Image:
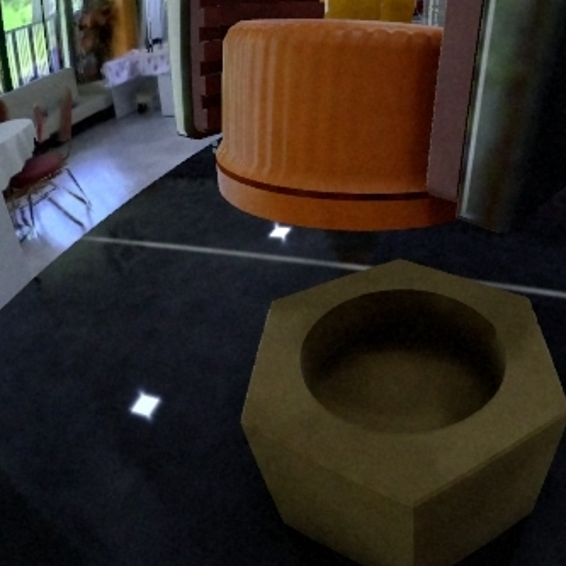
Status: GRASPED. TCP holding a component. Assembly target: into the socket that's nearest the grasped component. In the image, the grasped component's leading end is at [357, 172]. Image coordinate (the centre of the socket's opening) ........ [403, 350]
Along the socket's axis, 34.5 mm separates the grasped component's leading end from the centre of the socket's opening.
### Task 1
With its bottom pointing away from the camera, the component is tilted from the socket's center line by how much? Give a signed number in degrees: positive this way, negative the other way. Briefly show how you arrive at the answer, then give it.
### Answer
If it were straight, the component would be seen about 68° from end-on
It's seen about 72° from end-on
Its rear end leans 72 - 68 = 4° farther from the camera, so its bottom points closer to the camera
=> -4
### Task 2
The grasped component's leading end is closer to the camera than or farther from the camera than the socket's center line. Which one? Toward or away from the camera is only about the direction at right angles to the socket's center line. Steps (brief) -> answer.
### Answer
Bottom at [357, 172], socket at [403, 350]
Gap along the axis ≈ 34.5 mm
Pushed straight in, it lands at [367, 380]
Its miss has a component of 29.3 px closer to the camera
Scale that way ≈ 4.31 px/mm
Offset = 29.3 / 4.31 = 6.8 mm
=> Closer
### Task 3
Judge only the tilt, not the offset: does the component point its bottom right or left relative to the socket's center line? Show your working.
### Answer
Bottom at [357, 172]
10 mm back along its center line: [363, 88]
If it were straight, that would be at [356, 89]
The difference has a component of 6.0 px right
At about 9.17 px/mm, that's 6.0 / 9.17 = 0.7 mm
Its rear end leans asin(0.7 / 10) = 4° that way, so its bottom points left
=> Left
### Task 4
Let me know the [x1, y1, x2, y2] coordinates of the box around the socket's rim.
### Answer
[300, 289, 506, 433]
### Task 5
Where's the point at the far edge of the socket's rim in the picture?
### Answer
[399, 289]
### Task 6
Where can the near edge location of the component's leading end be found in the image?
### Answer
[349, 230]
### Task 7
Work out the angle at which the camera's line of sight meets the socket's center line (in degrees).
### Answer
47°
